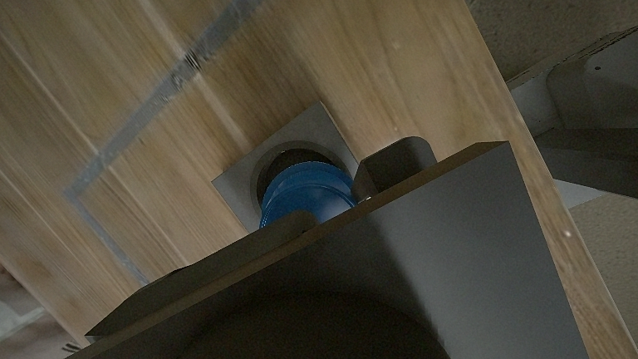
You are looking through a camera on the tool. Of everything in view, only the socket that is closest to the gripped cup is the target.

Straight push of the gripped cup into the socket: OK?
No. Tilt the gripped cup's rear end 11° to the left and 6° toward the bottom of the picture, pivoting on its leading end. Shift the gripped cup 0.0134 m to the left and 0.0088 m toward the top of the picture. Then slide it straight in.
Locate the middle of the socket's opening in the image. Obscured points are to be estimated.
(300, 195)
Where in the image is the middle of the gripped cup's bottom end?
(312, 211)
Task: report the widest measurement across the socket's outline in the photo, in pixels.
94 px
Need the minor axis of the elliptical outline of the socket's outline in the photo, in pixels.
86 px
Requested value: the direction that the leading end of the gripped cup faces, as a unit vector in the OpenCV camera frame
[-0.02, -0.14, 0.99]
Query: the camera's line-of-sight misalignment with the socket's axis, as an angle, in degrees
24°
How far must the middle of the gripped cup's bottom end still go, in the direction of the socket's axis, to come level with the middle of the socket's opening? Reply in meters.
0.0111 m
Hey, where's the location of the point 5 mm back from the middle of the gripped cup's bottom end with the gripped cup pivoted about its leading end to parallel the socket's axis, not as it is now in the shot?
(311, 213)
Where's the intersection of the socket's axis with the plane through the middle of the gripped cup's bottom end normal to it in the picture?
(296, 200)
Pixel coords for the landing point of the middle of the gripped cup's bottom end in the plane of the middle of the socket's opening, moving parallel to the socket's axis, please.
(315, 206)
